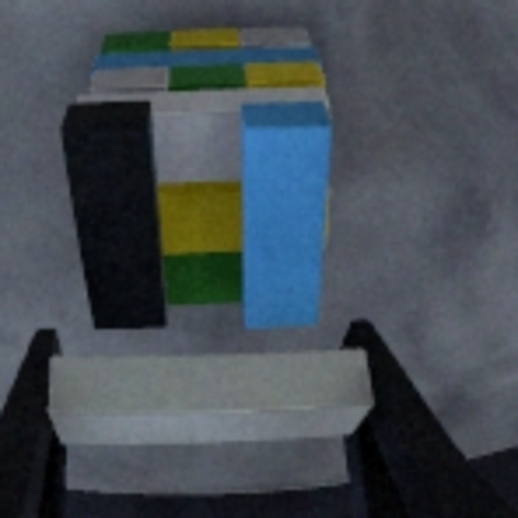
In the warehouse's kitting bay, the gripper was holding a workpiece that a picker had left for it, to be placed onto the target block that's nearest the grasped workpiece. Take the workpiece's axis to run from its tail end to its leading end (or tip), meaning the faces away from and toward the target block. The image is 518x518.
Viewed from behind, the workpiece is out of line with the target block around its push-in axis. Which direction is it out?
Clockwise

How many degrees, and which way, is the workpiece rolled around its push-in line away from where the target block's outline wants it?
4.1° clockwise.

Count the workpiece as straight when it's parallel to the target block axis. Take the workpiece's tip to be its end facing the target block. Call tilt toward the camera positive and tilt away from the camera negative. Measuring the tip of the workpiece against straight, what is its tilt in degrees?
+19.7°

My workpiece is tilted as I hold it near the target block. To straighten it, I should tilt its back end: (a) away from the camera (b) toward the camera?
b
